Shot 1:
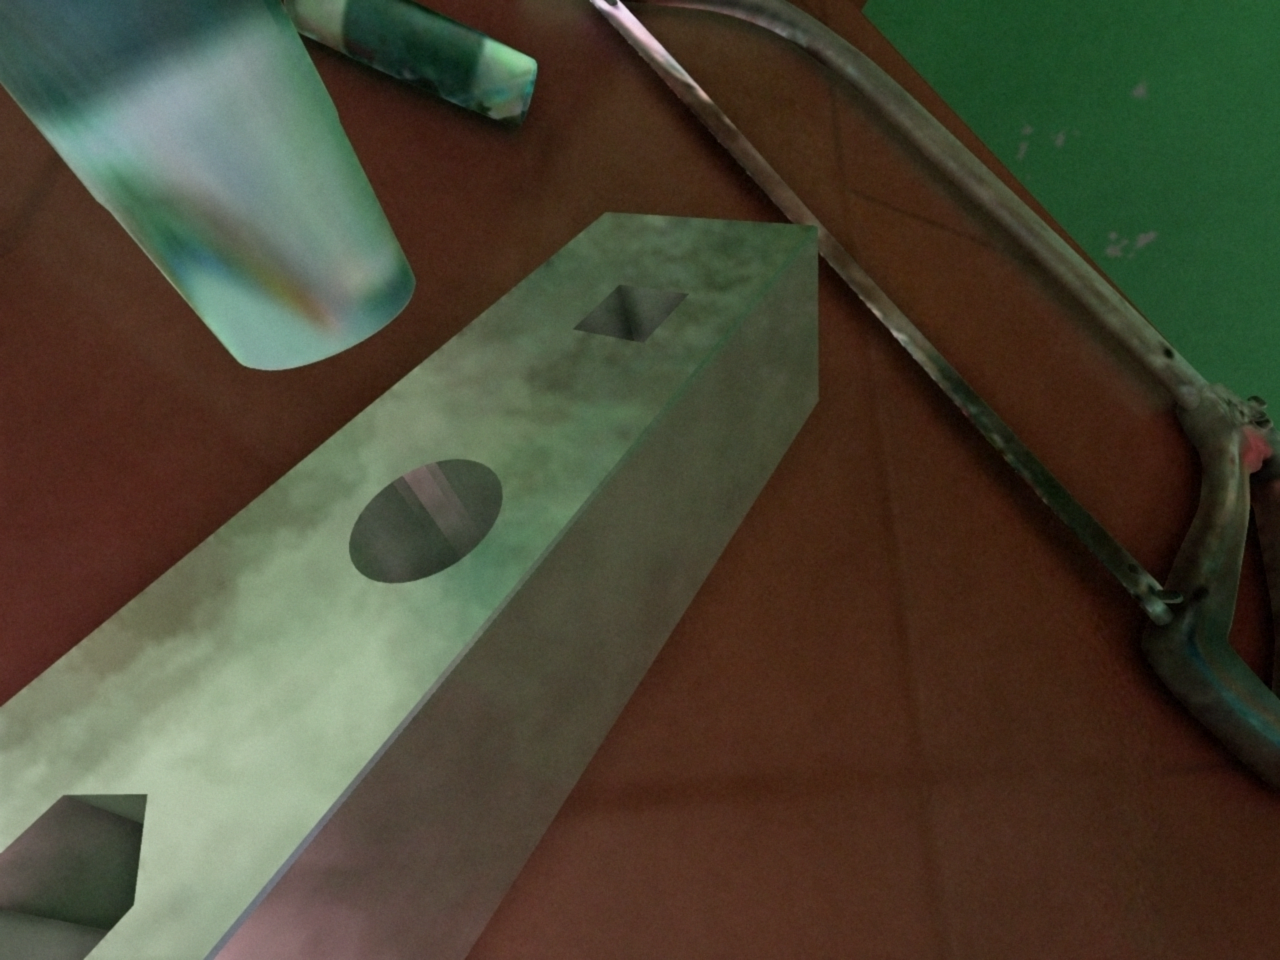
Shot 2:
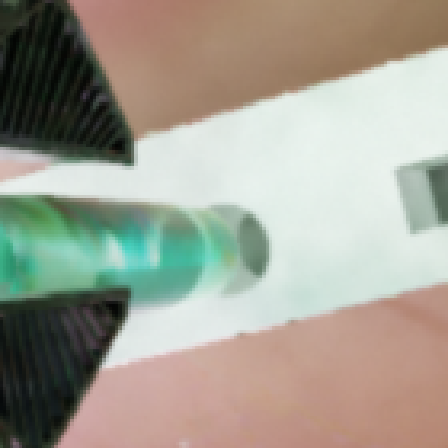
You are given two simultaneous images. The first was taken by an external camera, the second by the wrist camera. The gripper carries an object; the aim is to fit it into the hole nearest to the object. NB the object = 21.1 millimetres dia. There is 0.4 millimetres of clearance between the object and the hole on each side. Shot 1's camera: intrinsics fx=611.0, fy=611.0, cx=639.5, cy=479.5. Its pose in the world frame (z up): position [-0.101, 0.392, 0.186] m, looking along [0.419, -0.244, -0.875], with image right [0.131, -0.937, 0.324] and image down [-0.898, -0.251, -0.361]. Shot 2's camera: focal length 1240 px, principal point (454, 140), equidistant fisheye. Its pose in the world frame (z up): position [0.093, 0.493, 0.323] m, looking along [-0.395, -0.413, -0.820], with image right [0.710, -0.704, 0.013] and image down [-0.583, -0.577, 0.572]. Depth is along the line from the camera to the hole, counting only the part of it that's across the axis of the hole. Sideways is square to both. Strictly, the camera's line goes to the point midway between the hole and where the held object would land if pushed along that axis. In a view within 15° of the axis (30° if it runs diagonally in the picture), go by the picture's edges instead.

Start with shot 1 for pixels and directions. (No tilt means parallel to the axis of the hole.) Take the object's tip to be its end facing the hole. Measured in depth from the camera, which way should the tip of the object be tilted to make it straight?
Away from the camera

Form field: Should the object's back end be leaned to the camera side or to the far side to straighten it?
The back end should be leaned 3° to the camera side.

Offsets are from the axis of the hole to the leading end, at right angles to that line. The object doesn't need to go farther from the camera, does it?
No, it doesn't.

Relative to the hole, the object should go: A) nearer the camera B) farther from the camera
A
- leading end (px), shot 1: (331, 319)
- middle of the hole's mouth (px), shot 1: (426, 515)
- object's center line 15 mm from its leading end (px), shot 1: (236, 173)
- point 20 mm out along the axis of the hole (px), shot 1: (346, 404)
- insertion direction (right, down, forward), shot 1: [0.21, 0.68, 0.70]
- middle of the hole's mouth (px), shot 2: (225, 249)
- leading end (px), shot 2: (196, 254)
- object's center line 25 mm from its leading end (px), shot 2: (150, 256)
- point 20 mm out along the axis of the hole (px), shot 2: (194, 255)
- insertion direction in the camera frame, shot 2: [0.16, 0.02, 0.99]
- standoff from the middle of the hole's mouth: 0.029 m
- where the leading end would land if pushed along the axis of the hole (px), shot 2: (240, 246)
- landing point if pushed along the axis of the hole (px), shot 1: (446, 496)
